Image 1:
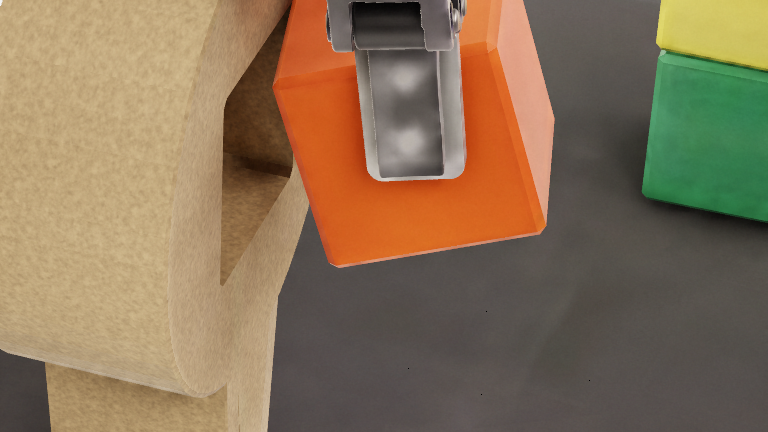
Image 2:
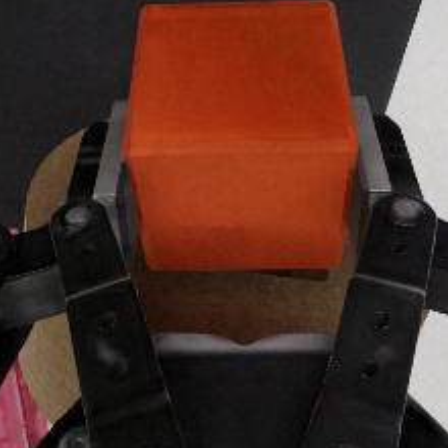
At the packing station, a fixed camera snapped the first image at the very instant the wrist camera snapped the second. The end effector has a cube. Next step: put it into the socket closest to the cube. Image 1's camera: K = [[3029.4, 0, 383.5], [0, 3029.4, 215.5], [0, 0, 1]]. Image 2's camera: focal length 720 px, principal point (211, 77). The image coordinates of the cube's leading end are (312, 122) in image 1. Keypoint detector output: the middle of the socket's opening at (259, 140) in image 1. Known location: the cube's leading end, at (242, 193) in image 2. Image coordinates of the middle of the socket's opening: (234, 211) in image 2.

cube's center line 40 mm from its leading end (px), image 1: (484, 91)
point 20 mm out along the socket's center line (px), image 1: (343, 158)
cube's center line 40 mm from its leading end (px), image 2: (239, 94)
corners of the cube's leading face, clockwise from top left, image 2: (160, 128), (321, 125), (340, 271), (148, 273)
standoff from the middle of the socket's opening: 12.2 mm
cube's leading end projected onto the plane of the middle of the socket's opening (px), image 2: (233, 227)
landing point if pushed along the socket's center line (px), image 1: (261, 111)

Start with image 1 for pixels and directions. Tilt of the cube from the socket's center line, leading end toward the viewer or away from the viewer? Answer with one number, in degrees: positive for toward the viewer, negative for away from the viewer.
0

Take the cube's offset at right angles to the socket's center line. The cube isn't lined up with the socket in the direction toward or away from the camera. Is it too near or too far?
Too near

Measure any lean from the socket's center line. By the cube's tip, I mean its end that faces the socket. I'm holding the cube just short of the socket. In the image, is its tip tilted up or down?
Down

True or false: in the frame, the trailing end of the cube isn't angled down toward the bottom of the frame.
True

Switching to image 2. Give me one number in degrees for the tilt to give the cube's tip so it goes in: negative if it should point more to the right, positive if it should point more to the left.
+9°

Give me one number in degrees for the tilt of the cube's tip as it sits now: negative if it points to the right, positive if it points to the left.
-9°
